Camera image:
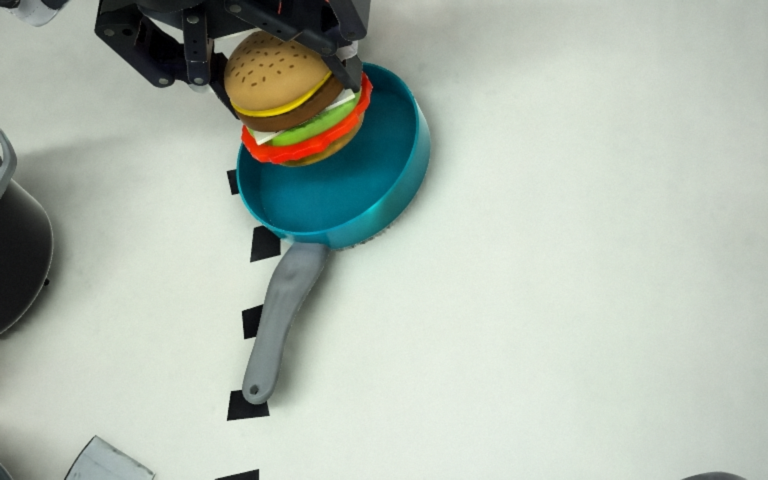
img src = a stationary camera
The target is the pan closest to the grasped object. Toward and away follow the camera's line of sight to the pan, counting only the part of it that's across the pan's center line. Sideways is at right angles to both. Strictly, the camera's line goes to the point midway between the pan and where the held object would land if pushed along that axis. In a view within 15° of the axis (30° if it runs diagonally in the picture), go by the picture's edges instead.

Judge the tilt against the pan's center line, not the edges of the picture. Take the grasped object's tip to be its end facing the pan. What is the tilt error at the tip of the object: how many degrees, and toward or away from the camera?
14° toward the camera

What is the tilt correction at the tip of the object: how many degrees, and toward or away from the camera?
14° away from the camera
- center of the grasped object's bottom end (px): (316, 131)
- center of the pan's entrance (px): (325, 146)
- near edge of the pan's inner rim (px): (374, 204)
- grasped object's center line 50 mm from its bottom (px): (278, 64)
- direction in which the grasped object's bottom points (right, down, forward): [0.40, 0.69, 0.61]
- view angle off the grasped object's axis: 57 deg
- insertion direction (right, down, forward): [0.40, 0.47, 0.78]
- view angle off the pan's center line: 42 deg
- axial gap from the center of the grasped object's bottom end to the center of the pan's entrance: 14.5 mm
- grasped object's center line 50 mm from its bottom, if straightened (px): (276, 83)
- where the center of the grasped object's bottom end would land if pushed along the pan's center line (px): (327, 144)
